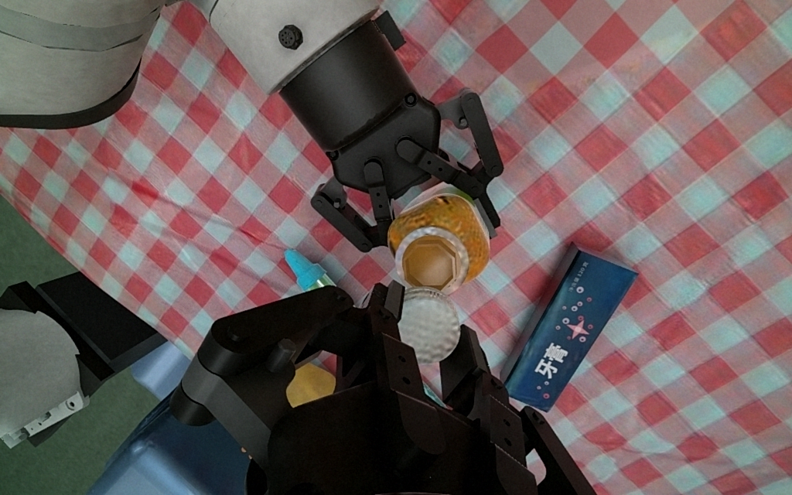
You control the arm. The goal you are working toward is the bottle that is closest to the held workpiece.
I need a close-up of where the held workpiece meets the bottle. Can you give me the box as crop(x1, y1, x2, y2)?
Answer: crop(310, 190, 500, 380)
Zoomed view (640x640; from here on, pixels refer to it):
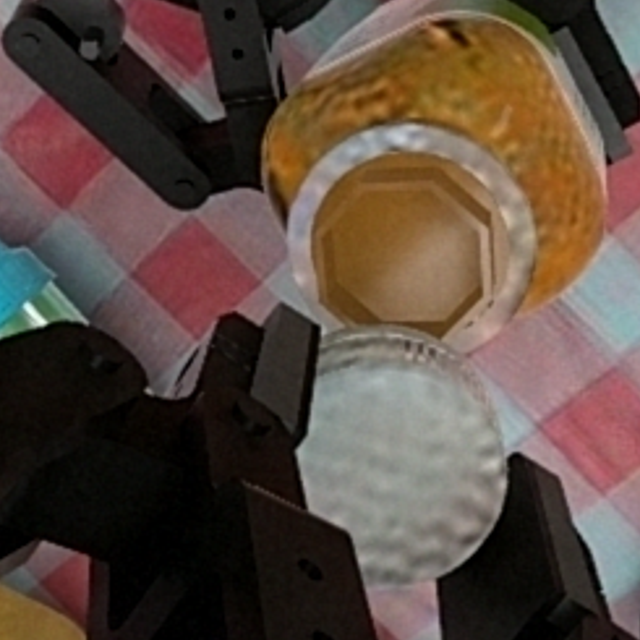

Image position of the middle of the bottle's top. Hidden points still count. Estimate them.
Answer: [402, 267]

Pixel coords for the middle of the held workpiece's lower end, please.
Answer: [377, 436]

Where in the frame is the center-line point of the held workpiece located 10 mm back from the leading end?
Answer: [378, 469]

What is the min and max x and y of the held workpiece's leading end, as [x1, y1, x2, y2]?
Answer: [256, 323, 498, 544]

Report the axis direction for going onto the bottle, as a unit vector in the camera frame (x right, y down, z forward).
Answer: [0.19, -0.26, 0.95]

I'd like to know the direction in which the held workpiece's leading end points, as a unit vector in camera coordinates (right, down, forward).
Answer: [0.05, -0.27, 0.96]

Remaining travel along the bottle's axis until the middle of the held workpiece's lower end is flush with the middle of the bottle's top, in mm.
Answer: 23.6 mm

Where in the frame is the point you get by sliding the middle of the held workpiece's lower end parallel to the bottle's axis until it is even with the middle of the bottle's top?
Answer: [396, 373]

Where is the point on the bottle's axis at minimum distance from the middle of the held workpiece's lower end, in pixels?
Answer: [383, 319]

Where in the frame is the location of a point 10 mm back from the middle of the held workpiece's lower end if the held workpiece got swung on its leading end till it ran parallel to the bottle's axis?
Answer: [368, 468]

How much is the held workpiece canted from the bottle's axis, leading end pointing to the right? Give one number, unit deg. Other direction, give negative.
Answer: -7.8

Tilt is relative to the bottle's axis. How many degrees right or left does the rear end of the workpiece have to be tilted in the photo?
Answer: 7.8° left.

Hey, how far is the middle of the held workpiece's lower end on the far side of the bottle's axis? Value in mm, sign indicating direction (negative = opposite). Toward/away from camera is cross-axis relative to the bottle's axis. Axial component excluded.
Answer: 17.8

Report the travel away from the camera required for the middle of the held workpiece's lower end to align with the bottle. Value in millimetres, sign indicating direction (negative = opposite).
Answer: -17.8

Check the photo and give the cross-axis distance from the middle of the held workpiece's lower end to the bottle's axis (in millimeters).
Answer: 18.4 mm
